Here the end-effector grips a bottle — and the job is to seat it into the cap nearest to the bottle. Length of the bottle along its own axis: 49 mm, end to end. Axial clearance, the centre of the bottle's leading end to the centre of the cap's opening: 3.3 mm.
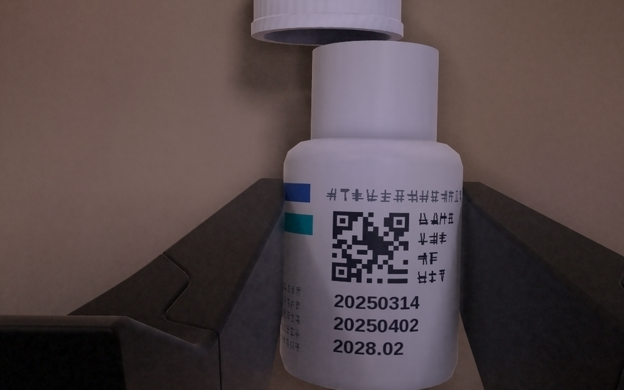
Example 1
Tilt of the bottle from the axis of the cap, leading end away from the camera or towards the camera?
away
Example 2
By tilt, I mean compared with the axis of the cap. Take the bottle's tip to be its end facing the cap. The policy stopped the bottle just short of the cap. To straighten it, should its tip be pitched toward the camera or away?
Its tip should be pitched toward the camera.
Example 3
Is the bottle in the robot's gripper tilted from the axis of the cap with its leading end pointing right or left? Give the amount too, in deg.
0°
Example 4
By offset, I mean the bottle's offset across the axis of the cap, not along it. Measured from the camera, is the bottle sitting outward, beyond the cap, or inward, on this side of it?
Inward
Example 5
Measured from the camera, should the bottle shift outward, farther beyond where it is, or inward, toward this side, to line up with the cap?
Outward
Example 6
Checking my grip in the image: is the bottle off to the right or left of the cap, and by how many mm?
Right, 7.6 mm
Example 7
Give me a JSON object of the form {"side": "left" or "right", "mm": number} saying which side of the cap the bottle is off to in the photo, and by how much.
{"side": "right", "mm": 7.6}
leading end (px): (375, 52)
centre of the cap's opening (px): (326, 37)
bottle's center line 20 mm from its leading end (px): (372, 184)
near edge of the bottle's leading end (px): (377, 40)
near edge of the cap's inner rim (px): (324, 28)
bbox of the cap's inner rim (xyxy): [262, 28, 391, 44]
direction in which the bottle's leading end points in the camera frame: [0.02, -1.00, -0.03]
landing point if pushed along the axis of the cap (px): (375, 30)
